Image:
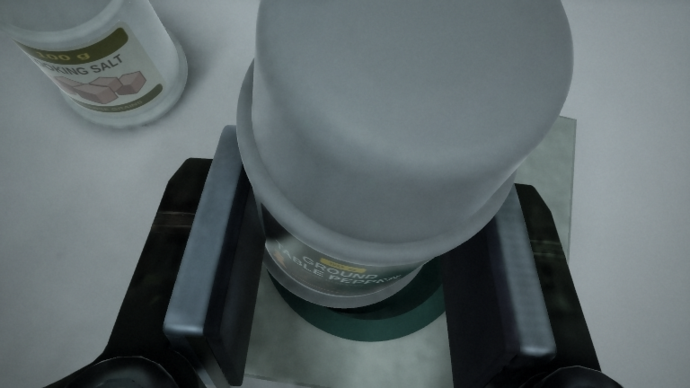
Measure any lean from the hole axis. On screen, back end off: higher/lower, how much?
Higher, 5°

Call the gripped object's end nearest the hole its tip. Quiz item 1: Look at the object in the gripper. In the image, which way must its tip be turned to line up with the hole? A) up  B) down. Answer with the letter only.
A

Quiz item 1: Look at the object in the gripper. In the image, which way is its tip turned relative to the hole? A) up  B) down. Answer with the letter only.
B

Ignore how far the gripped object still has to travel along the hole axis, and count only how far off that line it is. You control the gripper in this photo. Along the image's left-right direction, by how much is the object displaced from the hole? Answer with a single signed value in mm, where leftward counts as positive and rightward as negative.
+9 mm

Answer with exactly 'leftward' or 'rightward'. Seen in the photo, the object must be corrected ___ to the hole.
rightward

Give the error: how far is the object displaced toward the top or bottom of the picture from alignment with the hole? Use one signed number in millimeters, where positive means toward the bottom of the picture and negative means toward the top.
-1 mm

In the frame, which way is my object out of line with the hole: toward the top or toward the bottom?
top
